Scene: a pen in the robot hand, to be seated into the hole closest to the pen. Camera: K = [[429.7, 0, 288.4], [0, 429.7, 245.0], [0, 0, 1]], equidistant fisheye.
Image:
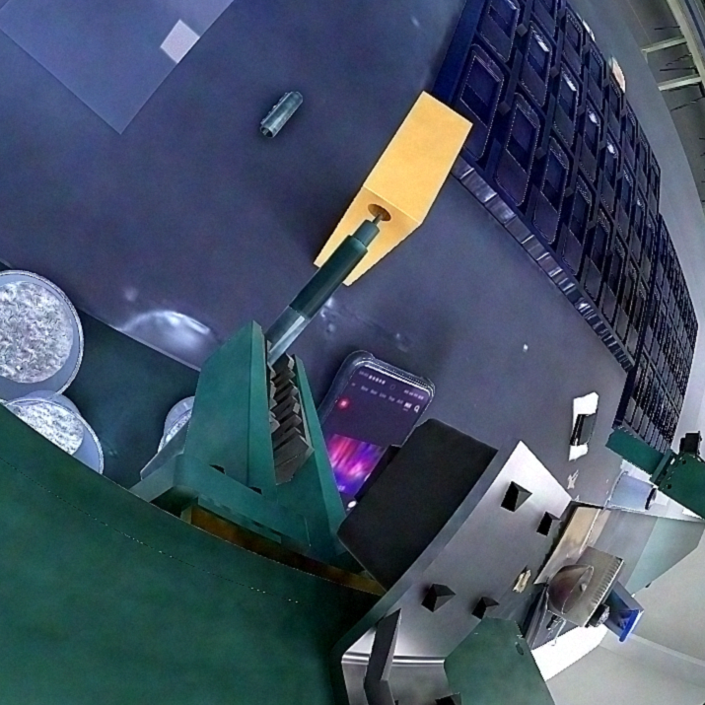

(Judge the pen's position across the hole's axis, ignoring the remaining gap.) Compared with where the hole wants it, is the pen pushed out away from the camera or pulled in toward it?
Pulled in
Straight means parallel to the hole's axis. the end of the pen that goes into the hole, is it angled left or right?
right
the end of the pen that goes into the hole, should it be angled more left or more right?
left
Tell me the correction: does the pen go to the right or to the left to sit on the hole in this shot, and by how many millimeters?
To the left, 1.0 millimeters
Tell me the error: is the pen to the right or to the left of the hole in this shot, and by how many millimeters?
To the right, 1.0 millimeters
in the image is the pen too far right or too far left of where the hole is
too far right
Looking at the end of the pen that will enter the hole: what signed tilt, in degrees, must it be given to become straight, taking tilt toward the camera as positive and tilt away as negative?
-6.6°
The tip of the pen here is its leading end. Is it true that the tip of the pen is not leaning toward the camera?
No
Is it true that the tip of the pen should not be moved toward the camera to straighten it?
Yes
